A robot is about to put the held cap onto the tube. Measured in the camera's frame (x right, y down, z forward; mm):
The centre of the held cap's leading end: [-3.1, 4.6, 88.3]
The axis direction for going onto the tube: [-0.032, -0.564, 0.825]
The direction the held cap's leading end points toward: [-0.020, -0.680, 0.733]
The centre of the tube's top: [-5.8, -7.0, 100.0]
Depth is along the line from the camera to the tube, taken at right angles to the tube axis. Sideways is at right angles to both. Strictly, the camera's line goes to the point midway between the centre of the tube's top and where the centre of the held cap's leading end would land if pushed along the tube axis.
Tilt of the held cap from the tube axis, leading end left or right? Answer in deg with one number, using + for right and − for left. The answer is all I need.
0.4
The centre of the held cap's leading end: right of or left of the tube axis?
right
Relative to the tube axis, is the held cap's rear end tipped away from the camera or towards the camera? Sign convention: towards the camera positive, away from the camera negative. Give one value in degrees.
-8.5
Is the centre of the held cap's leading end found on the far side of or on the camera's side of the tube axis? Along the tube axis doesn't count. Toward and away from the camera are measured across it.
far side
